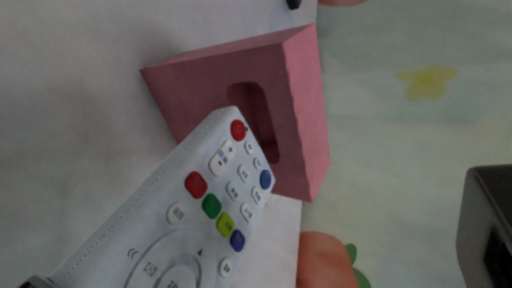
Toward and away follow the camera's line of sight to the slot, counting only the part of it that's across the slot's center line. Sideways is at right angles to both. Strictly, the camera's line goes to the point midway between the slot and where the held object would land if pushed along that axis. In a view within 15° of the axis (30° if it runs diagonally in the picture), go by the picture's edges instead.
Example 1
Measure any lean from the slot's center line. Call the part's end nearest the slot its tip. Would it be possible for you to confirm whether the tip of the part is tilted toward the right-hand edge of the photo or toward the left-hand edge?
It is tilted toward the left-hand edge.
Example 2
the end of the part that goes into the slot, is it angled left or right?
left
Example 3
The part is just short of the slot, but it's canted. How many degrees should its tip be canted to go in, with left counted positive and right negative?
-7°
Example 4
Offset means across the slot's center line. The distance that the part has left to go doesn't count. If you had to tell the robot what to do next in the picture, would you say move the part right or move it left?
I'd say move it left.
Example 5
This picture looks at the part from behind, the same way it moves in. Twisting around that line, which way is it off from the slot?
Counterclockwise.
